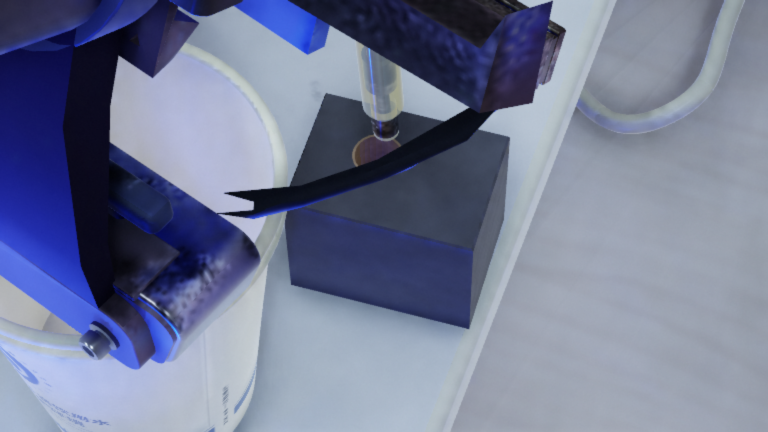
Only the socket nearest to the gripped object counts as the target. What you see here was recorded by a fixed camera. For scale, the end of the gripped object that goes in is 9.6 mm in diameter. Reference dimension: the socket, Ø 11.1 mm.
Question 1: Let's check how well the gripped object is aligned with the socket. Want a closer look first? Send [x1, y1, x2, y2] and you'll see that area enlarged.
[310, 20, 490, 200]
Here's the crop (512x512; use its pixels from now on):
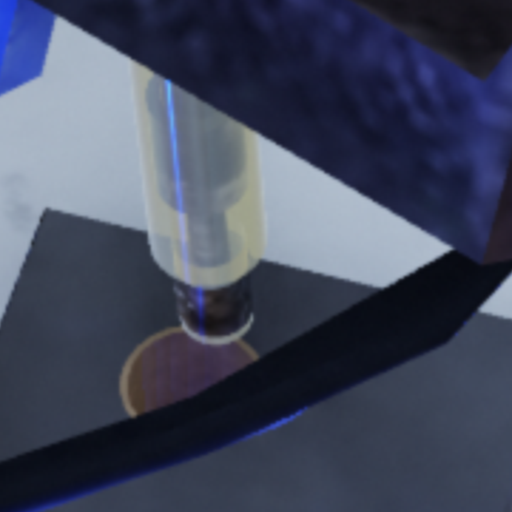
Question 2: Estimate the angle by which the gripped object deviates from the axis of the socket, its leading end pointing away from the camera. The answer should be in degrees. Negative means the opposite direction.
0
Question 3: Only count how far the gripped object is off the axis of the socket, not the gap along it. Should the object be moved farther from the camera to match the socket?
No
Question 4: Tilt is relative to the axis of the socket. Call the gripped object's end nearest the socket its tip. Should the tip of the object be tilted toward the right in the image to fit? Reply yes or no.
no
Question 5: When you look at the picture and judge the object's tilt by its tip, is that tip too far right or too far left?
The tip is too far right.
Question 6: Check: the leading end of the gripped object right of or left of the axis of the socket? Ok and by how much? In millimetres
Right, 2.1 mm
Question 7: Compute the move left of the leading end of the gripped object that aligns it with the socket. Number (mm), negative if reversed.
2.1
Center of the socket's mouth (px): (193,385)
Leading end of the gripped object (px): (216,315)
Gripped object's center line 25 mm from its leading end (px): (198,135)
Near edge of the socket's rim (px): (195,441)
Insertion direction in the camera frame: [0.01, 0.53, 0.85]
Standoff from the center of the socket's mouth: 2.0 mm
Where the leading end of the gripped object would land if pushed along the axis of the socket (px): (217,329)
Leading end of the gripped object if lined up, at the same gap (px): (193,371)
